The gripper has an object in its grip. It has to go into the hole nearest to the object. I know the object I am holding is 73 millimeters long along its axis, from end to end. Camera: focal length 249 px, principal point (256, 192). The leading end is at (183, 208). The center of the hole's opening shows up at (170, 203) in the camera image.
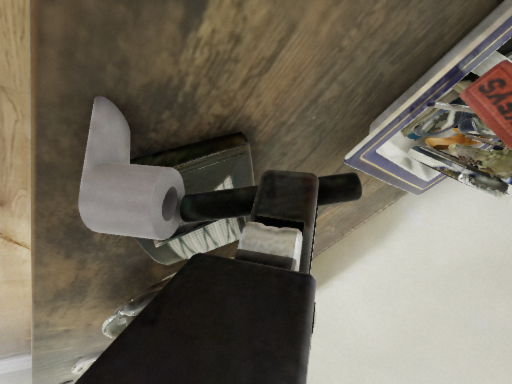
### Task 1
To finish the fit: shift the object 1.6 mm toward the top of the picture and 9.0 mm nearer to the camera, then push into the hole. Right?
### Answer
Not yet. Swing the object's back end 12.7° toward the bottom of the picture and 3.1° further from the camera, pivoting on its leading end. Then make that move, and guide it straight in.

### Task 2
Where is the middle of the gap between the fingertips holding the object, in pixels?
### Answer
(289, 186)

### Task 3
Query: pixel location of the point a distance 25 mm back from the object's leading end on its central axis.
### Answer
(239, 201)

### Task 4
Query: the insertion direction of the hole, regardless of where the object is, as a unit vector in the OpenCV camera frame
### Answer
[-0.99, -0.09, 0.12]

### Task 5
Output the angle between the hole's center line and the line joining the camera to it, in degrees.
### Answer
64.6

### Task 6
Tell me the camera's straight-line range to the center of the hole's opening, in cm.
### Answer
10.4 cm

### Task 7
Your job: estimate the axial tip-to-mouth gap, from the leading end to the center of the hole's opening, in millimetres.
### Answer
1.9

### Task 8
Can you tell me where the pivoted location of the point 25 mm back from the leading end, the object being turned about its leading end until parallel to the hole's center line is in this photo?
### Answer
(240, 215)

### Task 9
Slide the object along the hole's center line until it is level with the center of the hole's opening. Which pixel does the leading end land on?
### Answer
(179, 208)
